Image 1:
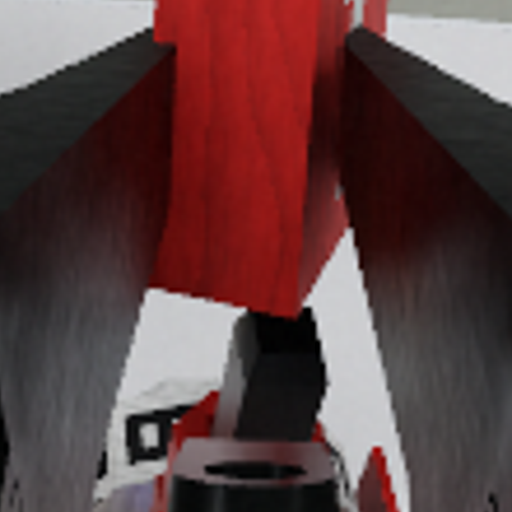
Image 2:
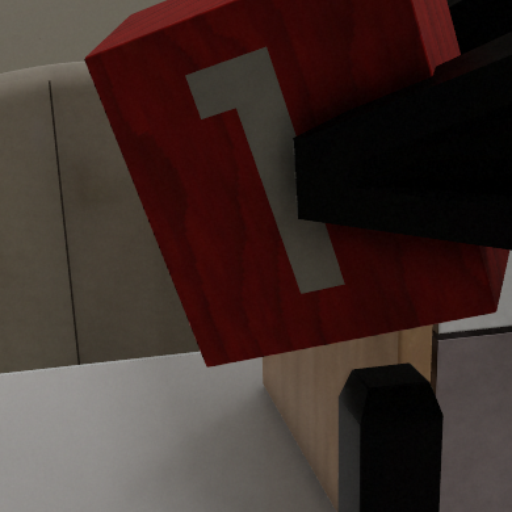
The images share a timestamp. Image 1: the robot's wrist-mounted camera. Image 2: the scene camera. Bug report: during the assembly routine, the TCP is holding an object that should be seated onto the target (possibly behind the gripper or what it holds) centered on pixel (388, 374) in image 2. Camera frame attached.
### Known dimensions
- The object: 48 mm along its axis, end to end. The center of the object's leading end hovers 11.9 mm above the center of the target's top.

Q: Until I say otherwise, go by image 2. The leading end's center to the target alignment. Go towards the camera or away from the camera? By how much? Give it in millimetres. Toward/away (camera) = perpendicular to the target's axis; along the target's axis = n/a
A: Away, 5.2 mm
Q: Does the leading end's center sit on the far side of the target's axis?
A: No
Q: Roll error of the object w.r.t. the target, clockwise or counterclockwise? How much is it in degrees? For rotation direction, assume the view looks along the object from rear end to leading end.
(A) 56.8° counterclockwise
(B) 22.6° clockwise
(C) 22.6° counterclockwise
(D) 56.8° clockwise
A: B
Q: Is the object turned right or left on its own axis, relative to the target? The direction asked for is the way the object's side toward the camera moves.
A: Left
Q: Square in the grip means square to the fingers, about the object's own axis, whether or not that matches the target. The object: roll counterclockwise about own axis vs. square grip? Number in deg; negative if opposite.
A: -17.3
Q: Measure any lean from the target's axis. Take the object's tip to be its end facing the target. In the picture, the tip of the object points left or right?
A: right
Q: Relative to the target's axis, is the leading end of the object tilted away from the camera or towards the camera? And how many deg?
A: Away, 7.9°
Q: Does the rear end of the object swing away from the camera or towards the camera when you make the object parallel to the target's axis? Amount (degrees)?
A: Away, 7.9°
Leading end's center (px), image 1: (269, 235)
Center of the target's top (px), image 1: (287, 328)
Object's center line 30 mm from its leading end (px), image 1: (282, 22)
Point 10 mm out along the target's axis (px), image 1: (299, 278)
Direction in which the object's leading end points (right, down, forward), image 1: [-0.07, 0.94, 0.33]
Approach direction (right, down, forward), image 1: [-0.17, 0.79, 0.58]
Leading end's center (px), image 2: (354, 310)
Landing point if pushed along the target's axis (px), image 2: (353, 387)
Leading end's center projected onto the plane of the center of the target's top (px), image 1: (256, 295)
